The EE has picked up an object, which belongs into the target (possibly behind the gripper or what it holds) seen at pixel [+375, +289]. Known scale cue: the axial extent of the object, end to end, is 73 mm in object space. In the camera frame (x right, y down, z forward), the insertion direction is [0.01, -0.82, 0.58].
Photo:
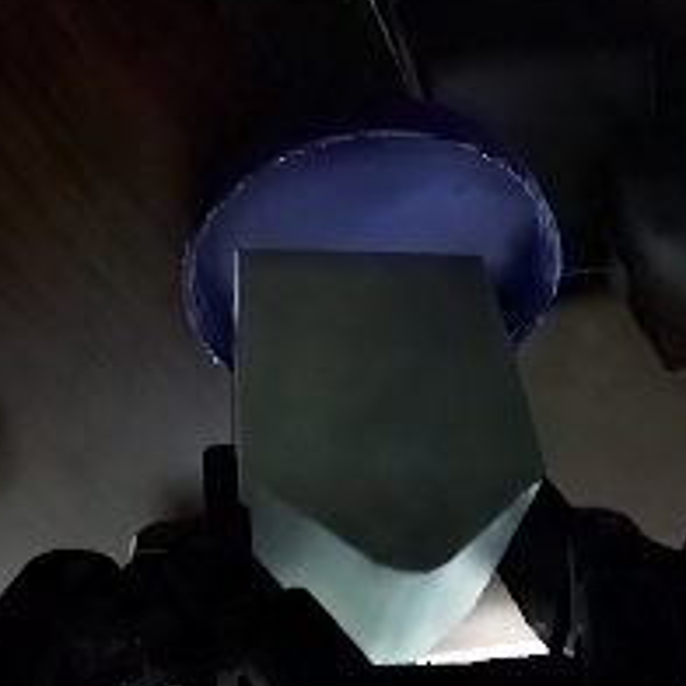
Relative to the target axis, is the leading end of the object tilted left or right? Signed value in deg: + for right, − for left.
-1

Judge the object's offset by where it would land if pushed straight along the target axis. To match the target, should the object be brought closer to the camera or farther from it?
Farther

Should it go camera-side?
No.

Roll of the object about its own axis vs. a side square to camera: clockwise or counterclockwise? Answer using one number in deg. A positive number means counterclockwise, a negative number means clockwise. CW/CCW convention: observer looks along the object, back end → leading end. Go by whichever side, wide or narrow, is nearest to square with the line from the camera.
-13
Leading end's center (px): (347, 336)
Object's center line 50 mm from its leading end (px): (375, 531)
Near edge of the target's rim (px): (352, 133)
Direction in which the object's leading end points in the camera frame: [-0.02, -0.82, 0.57]
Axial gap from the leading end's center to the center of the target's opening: 21.7 mm
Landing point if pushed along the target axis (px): (339, 271)
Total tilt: 1 degree
